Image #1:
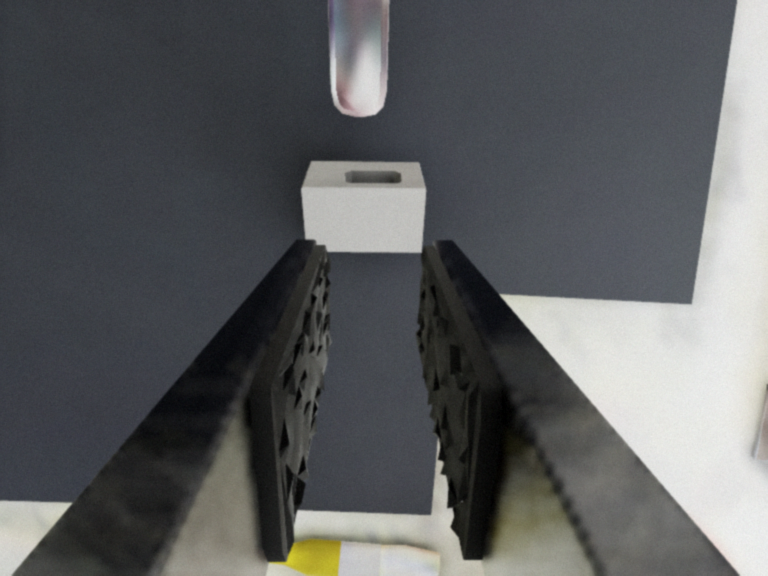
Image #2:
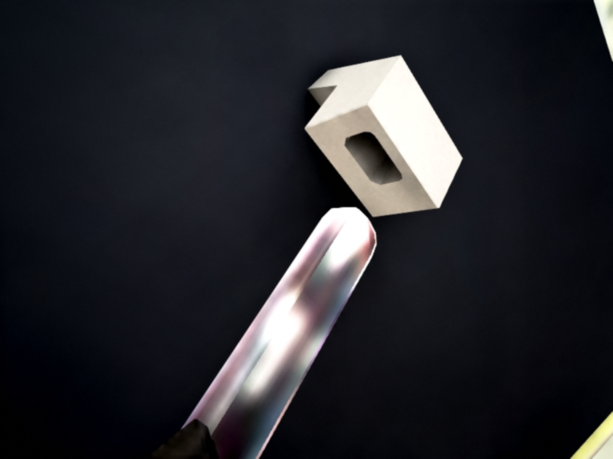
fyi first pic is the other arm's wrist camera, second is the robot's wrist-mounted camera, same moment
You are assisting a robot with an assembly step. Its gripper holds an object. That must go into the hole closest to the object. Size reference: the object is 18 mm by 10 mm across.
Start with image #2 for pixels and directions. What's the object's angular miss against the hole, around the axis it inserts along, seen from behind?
2.8 degrees clockwise
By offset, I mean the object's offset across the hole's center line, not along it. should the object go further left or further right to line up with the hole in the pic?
further left
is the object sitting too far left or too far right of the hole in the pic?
too far right
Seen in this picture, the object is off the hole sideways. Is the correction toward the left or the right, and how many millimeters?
Toward the left, 6 mm
